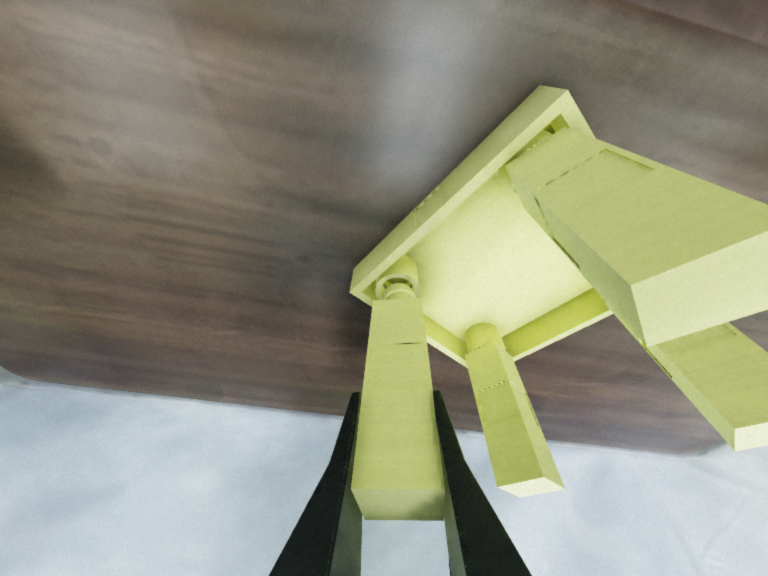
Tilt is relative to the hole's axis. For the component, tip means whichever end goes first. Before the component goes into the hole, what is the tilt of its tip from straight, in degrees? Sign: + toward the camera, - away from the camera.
-5°

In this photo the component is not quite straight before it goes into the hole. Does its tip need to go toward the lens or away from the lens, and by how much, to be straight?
Toward the lens, 5°
